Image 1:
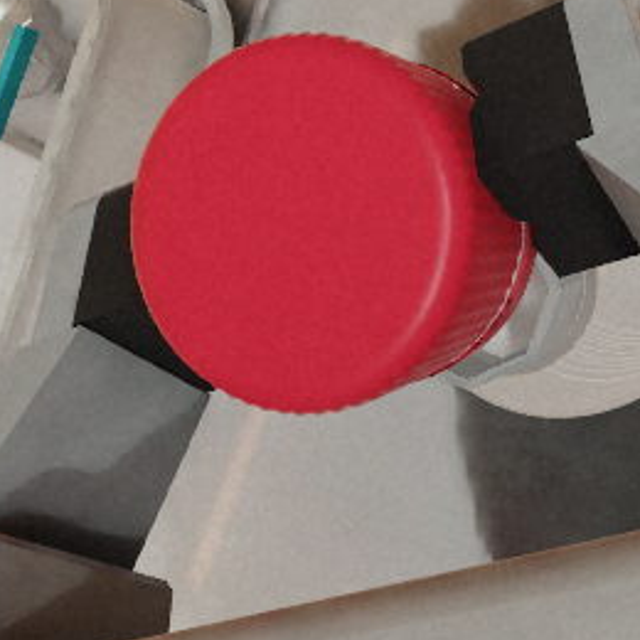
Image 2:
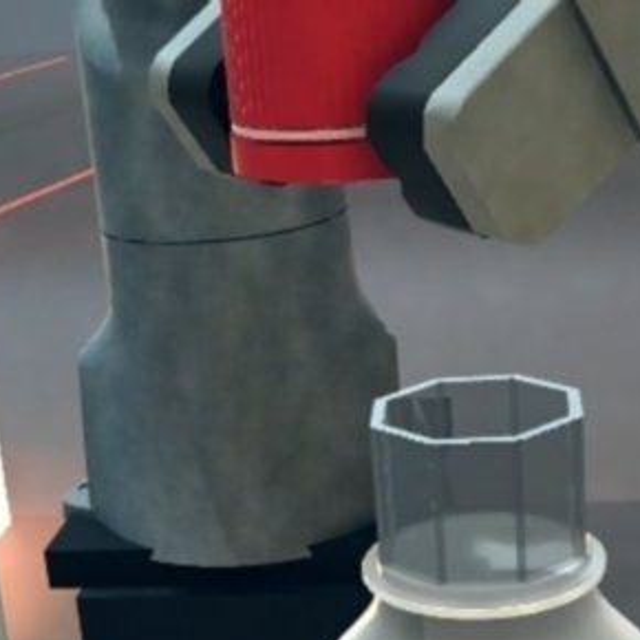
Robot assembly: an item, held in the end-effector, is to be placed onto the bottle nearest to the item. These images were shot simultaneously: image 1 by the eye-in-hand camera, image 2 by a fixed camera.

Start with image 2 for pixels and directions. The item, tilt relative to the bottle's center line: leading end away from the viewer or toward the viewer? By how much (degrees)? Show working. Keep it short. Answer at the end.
If it were straight, the item would be seen about 80° from end-on
It's seen about 81° from end-on
Its rear end leans 81 - 80 = 1° away from the viewer, so its leading end points toward the viewer
=> 1 deg toward
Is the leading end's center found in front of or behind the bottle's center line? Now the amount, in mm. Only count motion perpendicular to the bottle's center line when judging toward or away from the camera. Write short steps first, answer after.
Image 2: leading end at [375, 158], bottle at [475, 407]
Image 1: leading end at [386, 220], bottle at [463, 290]
Let g be the gap along the axis, d the offset away from image 2's camera, and s the offset to the right in image 2
s ≈ -9.7 mm
In image 2 it looks 28.1 mm out along the axis: 0.95 g + 0.31 d + 0.01 s = 28.1
In image 1 it looks 5.5 mm out along the axis: 0.31 g - 0.79 d + 0.53 s = 5.5
Solving: g = 30.2 mm, d = -1.6 mm
=> 1.6 mm in front
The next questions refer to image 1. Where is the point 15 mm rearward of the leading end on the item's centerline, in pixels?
[319, 221]
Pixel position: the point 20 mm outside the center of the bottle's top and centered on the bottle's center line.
[409, 306]
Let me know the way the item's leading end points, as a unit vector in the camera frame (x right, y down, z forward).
[0.31, 0.04, 0.95]
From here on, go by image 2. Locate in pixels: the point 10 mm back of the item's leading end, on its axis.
[368, 66]
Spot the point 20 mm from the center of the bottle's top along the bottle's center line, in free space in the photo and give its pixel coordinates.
[467, 239]
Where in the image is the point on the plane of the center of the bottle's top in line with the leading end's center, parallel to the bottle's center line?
[393, 416]
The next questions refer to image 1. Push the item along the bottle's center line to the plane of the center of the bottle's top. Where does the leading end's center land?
[473, 217]
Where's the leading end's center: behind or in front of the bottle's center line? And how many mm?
3.1 mm in front
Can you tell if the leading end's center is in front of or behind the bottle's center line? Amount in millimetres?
3.1 mm in front
